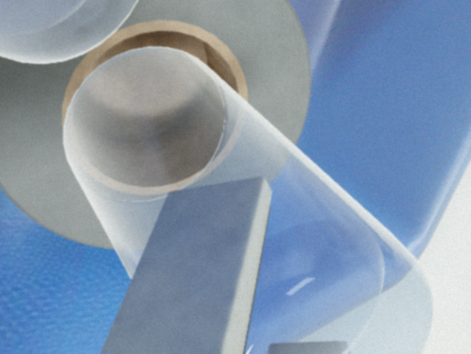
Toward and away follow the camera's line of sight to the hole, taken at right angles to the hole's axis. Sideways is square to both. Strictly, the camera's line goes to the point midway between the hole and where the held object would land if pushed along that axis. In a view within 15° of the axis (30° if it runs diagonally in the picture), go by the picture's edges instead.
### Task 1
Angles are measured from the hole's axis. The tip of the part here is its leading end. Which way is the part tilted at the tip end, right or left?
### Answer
Left

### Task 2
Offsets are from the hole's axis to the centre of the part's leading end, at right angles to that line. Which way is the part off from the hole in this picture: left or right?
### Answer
left
